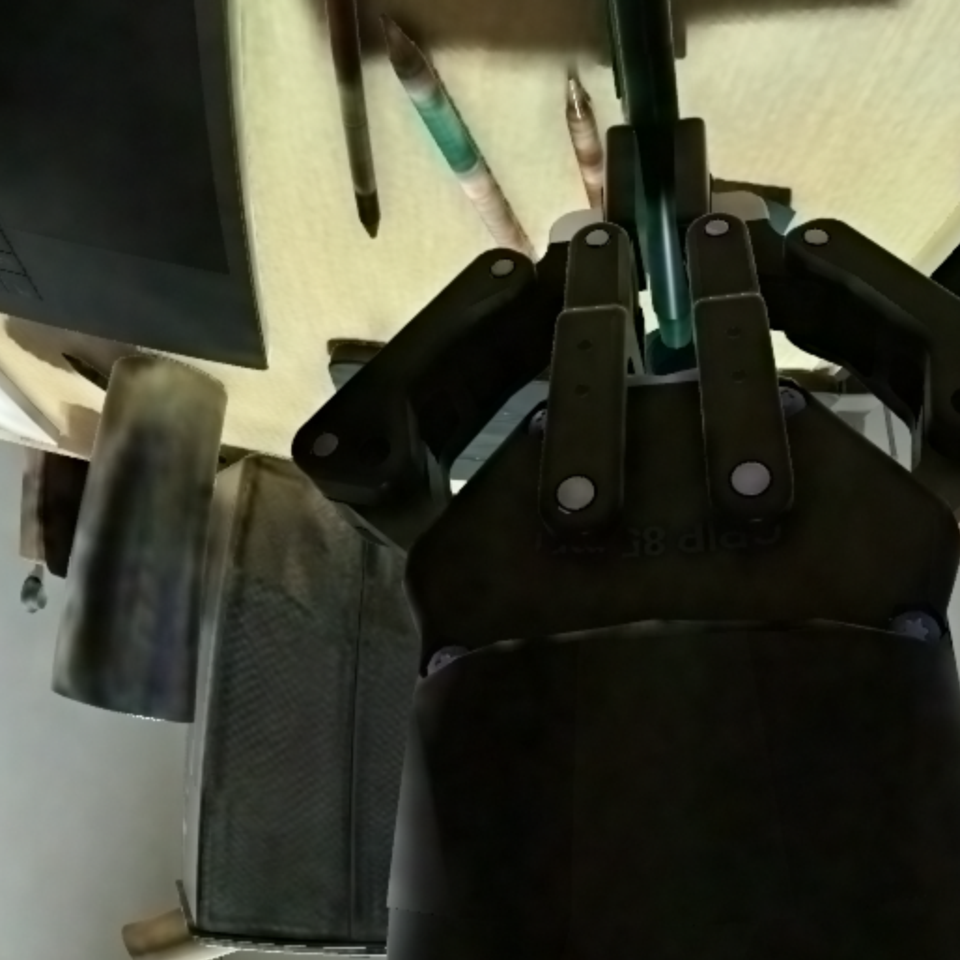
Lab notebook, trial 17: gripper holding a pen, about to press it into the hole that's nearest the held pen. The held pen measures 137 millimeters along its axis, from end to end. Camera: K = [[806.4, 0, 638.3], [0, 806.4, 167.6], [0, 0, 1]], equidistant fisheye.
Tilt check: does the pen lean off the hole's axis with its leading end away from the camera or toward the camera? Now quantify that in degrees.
17.2 deg toward

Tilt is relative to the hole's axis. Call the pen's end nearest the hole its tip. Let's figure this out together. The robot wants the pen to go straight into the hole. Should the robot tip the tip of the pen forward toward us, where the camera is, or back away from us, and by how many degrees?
Back away from us, 17.2 degrees.

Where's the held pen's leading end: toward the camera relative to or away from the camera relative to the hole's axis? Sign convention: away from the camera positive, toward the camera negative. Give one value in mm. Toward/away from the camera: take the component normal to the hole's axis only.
6

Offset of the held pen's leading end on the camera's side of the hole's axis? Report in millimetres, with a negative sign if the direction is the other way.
-6
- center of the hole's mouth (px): x=678, y=359
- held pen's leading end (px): x=676, y=337
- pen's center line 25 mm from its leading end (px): x=670, y=276
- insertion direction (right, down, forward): [0.09, 0.60, 0.80]
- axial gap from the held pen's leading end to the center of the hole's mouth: 3 mm
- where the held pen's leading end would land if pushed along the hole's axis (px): x=677, y=341
